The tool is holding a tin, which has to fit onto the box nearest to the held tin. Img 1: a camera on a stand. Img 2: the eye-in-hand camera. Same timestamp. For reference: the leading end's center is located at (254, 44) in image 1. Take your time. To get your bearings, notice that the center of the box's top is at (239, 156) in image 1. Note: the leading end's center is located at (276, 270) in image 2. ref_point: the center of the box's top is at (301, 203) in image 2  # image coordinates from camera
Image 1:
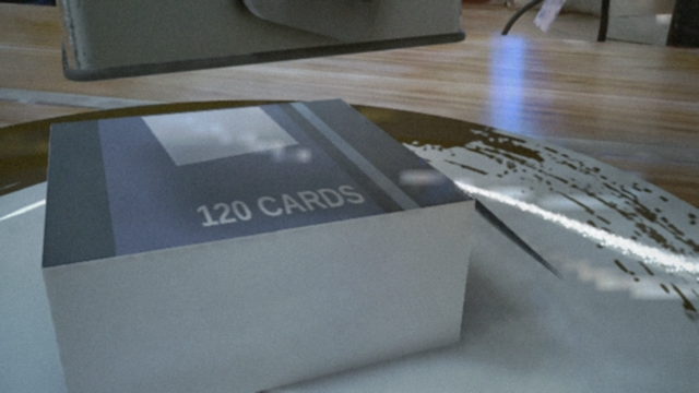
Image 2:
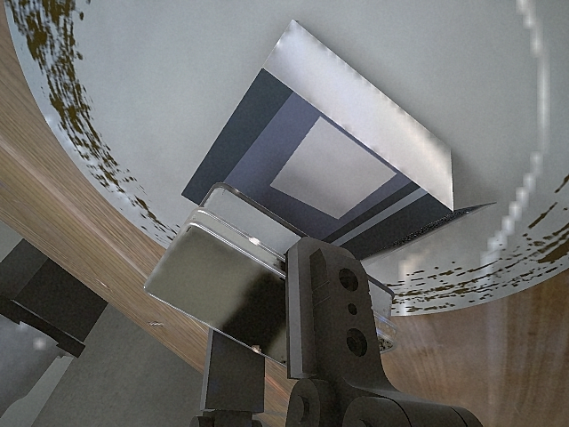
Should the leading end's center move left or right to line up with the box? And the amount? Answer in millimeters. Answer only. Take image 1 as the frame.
left, 4 mm
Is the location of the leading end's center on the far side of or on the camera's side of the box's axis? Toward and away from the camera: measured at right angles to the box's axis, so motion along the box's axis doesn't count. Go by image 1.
camera's side
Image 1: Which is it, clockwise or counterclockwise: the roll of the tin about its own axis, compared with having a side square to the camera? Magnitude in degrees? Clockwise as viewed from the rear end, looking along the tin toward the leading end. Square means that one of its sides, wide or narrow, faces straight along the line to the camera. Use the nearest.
counterclockwise, 15 deg
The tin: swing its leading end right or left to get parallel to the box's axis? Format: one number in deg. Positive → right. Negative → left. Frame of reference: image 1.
-3
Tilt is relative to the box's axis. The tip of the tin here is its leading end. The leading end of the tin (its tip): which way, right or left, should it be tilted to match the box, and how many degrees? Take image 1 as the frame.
Left, 3°
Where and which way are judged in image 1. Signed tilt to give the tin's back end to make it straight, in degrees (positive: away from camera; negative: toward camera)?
-4°
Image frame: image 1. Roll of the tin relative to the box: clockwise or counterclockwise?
counterclockwise
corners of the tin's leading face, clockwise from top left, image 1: (62, 46), (365, 20), (474, 41), (64, 85)
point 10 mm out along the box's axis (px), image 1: (237, 114)
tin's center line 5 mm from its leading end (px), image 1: (252, 19)
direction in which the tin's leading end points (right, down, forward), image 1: [0.04, 0.93, 0.37]
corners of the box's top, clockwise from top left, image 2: (261, 65), (457, 213), (324, 281), (179, 195)
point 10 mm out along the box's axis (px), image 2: (295, 221)
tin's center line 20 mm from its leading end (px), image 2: (260, 317)
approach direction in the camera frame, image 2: [0.26, -0.73, 0.63]
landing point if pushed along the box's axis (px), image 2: (294, 215)
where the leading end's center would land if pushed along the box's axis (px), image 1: (259, 167)
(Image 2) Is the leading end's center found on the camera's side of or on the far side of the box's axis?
far side
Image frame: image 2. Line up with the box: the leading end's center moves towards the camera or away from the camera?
towards
